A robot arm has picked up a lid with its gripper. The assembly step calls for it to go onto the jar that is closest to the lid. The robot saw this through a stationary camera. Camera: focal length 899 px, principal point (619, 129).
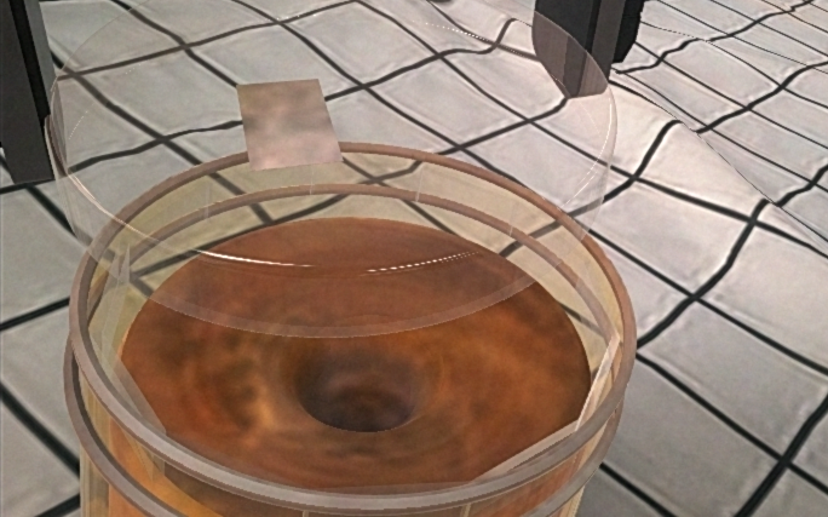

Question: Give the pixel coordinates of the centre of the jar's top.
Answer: (381, 279)
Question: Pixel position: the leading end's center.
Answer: (355, 141)
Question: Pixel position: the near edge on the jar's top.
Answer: (352, 508)
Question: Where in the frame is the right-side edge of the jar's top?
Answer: (635, 307)
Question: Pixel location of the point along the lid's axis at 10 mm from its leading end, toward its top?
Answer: (355, 91)
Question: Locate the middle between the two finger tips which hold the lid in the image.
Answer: (337, 126)
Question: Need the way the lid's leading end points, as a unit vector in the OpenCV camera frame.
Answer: [-0.17, 0.80, 0.57]
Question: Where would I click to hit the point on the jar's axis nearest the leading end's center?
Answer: (392, 217)
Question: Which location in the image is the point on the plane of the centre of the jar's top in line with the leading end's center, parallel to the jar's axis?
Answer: (346, 199)
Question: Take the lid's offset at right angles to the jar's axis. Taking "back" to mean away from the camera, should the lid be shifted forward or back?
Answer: forward
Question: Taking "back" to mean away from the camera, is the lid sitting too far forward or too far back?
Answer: too far back
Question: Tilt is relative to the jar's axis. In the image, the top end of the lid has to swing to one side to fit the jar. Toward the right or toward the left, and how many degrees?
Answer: Toward the right, 6°
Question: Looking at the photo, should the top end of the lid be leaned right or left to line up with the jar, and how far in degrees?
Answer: Right, 6°
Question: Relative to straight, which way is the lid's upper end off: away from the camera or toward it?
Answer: Its upper end is off toward the camera.
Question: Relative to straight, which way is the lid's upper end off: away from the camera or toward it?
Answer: Its upper end is off toward the camera.
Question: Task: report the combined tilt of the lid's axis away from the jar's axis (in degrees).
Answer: 9°
